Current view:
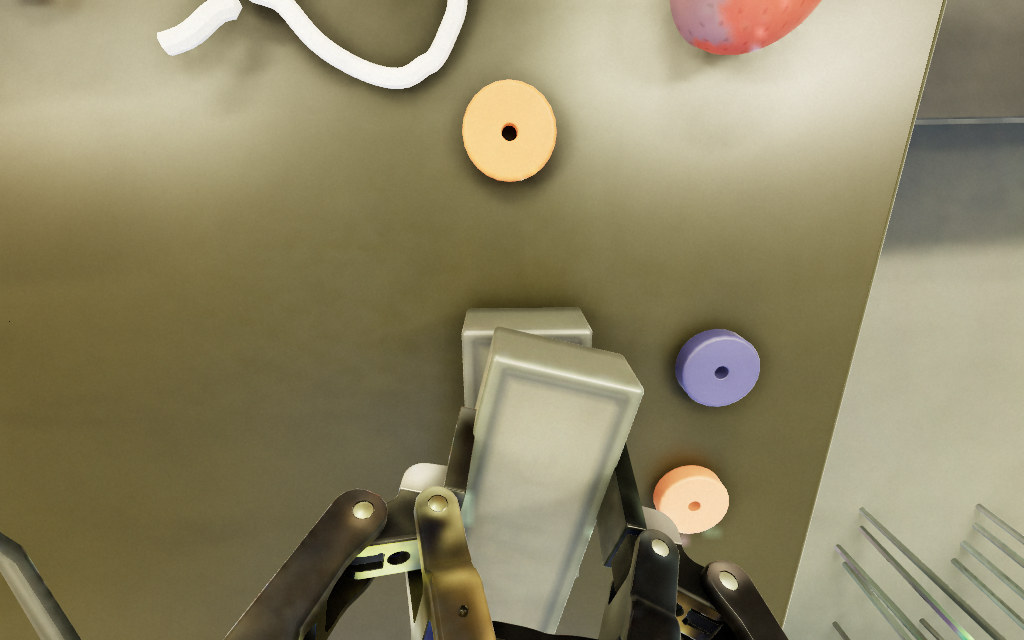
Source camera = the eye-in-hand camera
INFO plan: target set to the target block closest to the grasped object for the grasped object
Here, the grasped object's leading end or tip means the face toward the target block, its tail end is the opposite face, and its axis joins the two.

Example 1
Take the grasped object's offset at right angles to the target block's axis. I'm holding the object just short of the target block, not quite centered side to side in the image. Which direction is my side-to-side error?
Leftward.
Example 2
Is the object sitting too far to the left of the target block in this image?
Yes
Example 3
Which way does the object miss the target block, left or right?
left
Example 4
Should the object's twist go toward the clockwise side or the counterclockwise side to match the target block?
counterclockwise
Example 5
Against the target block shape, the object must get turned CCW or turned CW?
CCW
